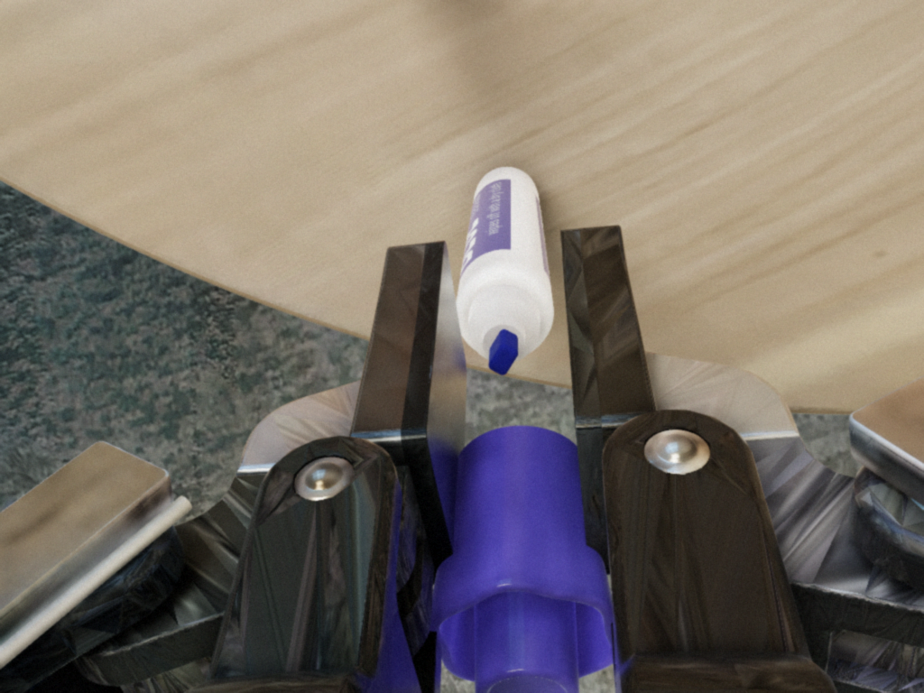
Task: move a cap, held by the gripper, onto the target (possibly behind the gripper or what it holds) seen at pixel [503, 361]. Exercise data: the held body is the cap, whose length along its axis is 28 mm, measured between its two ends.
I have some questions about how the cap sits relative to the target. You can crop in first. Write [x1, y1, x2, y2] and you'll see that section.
[270, 173, 790, 693]
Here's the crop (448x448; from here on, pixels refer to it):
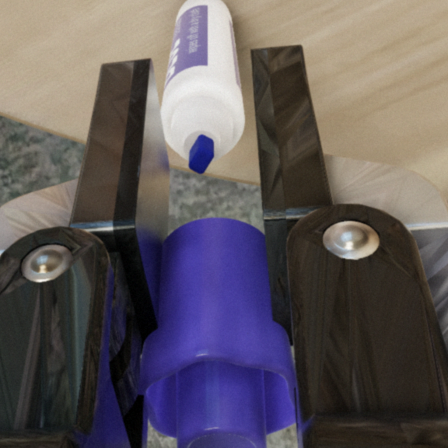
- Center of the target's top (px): [201, 162]
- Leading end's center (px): [216, 256]
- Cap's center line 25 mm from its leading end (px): [221, 424]
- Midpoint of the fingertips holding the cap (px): [207, 110]
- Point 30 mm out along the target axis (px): [199, 247]
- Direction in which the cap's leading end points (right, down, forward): [0.03, -0.65, 0.76]
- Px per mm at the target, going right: 5.6
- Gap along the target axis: 32.4 mm
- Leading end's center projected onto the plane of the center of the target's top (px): [214, 162]
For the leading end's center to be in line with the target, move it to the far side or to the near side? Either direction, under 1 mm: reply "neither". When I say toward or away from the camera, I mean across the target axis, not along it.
neither
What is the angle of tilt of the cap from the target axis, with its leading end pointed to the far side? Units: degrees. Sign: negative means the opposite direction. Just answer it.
-18
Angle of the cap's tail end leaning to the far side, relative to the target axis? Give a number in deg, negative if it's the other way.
+18
